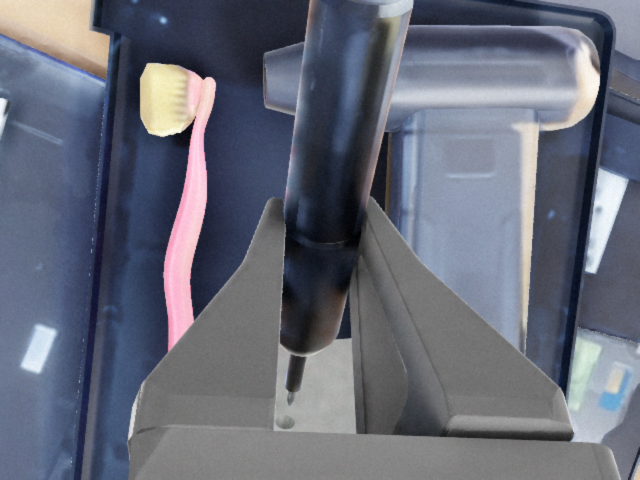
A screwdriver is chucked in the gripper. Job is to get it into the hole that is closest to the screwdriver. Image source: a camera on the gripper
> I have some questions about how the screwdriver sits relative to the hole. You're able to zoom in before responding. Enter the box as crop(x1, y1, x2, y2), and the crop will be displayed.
crop(200, 320, 360, 480)
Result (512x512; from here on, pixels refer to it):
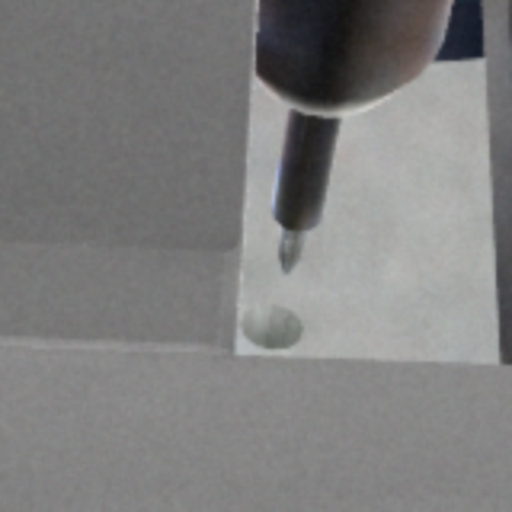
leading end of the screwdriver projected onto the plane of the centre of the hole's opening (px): (279, 313)
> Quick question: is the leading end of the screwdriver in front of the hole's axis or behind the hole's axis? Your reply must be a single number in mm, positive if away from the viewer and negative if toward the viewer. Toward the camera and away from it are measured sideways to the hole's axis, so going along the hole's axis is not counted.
2.0
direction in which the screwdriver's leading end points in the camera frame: [-0.13, 0.72, 0.68]
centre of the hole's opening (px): (272, 326)
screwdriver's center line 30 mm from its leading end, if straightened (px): (333, 14)
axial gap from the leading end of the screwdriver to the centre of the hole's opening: 5.3 mm
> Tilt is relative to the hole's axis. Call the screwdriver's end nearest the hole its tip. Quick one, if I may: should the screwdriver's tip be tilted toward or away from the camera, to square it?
Toward
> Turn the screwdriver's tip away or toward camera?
toward
